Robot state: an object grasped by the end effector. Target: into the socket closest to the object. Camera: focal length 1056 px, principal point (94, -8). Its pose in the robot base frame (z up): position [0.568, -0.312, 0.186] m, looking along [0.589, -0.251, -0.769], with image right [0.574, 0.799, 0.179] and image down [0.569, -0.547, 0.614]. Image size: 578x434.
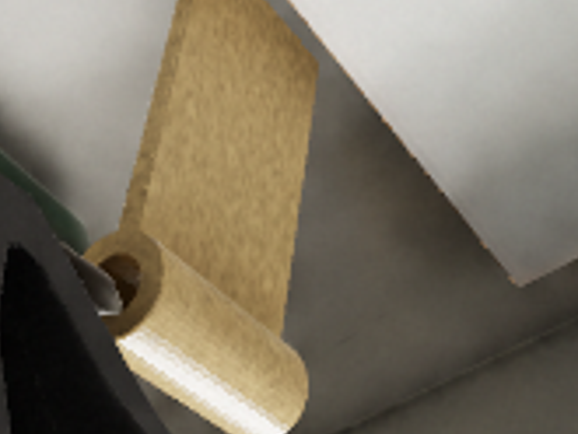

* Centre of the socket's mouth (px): (113, 284)
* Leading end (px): (117, 308)
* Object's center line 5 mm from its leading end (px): (94, 293)
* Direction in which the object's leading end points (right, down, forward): [0.64, 0.58, 0.51]
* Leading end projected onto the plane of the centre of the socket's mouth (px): (122, 312)
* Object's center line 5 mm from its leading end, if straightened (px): (97, 294)
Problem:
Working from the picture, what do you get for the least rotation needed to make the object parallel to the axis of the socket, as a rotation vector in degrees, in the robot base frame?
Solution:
[0, 4, -4]
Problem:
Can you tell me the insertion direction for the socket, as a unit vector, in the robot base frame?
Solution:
[1.00, 0.00, 0.00]
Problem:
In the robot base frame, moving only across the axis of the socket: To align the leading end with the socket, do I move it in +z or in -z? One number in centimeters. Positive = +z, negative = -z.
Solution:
-0.5
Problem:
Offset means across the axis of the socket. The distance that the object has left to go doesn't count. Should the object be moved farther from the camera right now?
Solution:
Yes
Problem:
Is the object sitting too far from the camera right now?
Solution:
No
